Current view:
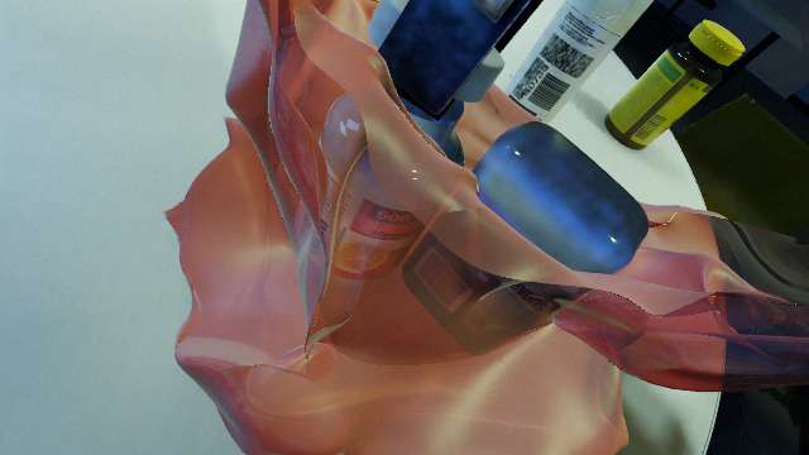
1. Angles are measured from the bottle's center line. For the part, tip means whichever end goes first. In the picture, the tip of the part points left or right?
left
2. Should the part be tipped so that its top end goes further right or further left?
left
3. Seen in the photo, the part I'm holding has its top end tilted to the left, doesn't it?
No
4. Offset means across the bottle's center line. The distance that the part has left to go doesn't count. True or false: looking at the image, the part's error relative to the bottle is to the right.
False
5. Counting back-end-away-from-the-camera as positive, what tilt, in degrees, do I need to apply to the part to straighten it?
-11 degrees
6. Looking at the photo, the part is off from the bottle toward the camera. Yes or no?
Yes
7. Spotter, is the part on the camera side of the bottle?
Yes
